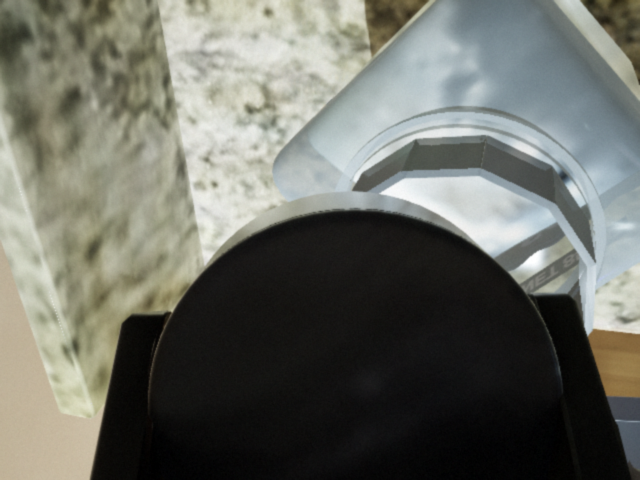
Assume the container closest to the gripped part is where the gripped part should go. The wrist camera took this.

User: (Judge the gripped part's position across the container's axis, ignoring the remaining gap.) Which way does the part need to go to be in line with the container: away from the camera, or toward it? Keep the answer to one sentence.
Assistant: It needs to go toward the camera.
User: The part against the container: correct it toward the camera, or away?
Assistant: toward the camera
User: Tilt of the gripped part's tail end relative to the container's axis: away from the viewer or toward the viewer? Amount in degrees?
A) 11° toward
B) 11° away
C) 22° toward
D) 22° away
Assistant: C
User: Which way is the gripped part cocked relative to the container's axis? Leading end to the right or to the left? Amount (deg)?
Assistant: 11° left
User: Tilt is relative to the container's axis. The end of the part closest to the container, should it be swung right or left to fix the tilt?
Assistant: It should be swung right.
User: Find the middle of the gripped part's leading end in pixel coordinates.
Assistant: (349,362)
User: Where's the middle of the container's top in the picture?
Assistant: (448,293)
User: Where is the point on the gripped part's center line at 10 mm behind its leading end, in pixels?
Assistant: (351,389)
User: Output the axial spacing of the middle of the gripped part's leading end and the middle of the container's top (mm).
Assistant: 19.9
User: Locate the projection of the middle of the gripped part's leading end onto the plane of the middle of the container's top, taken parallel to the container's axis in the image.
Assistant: (375,295)
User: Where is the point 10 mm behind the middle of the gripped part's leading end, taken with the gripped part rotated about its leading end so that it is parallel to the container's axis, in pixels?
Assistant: (332,406)
